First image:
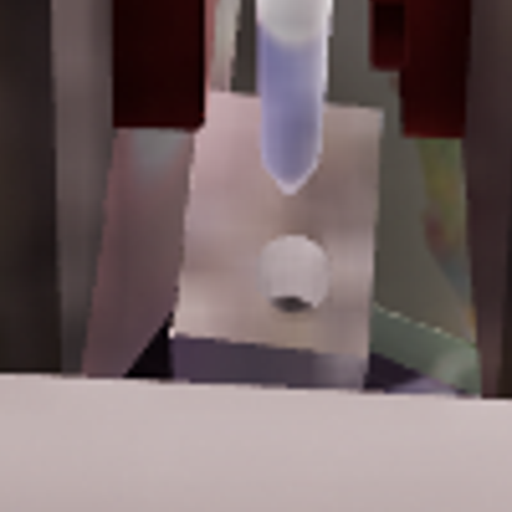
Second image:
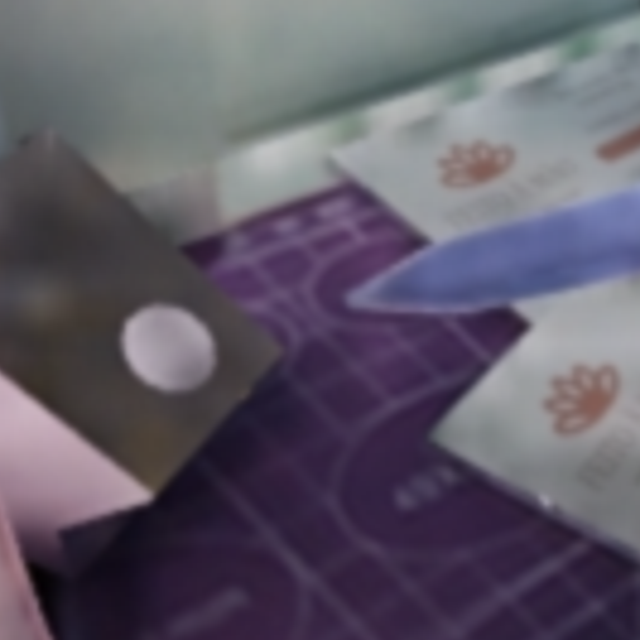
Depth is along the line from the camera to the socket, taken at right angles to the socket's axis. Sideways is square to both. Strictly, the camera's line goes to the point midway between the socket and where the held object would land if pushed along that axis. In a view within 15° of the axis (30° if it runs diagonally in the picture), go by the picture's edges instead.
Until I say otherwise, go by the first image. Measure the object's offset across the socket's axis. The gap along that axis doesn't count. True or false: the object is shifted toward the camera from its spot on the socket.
True
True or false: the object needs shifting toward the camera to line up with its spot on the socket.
False
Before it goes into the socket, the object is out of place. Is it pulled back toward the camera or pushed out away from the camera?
Pulled back
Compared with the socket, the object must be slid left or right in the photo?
Right
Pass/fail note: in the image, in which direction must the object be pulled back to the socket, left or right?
Right
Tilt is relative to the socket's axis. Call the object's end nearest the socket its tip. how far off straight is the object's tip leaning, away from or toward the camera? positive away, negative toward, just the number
+6°
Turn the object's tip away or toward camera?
toward
